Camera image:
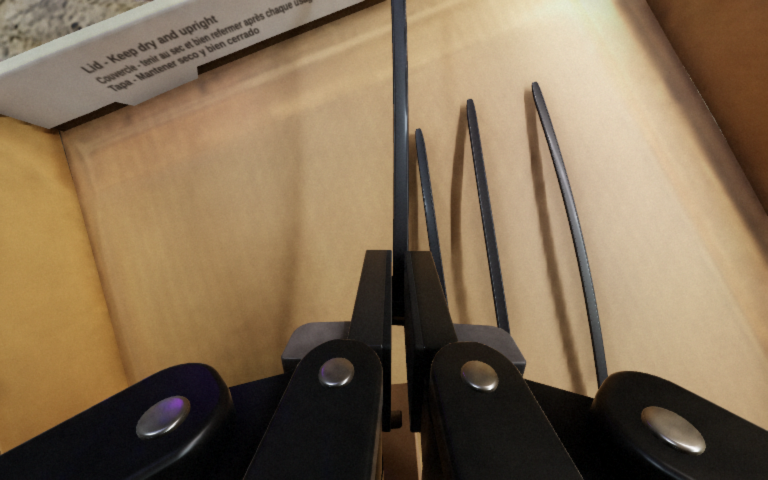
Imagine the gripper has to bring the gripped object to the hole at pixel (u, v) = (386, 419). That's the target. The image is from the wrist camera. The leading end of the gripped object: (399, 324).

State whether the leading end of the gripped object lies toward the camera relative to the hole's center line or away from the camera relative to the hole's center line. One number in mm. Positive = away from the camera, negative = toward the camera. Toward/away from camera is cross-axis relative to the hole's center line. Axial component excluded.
0
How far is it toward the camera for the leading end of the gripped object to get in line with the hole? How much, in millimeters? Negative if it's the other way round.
0
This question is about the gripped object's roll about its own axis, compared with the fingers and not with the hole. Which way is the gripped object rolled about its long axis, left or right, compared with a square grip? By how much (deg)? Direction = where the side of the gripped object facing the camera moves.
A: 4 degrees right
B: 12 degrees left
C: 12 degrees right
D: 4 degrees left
B
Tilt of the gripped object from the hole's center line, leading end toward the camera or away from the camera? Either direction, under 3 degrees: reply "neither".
Toward
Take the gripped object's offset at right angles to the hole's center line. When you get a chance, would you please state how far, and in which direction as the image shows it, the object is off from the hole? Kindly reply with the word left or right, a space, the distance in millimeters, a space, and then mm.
right 7 mm
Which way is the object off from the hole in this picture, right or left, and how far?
Right, 7 mm
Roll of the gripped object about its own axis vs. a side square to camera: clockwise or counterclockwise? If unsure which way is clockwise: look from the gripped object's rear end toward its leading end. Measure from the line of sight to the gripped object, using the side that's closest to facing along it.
Clockwise
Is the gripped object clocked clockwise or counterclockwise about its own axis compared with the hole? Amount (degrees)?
Clockwise, 10 degrees
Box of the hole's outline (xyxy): [370, 409, 402, 430]
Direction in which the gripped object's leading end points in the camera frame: [0.02, 1.00, -0.04]
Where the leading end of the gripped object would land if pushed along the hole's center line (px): (410, 415)
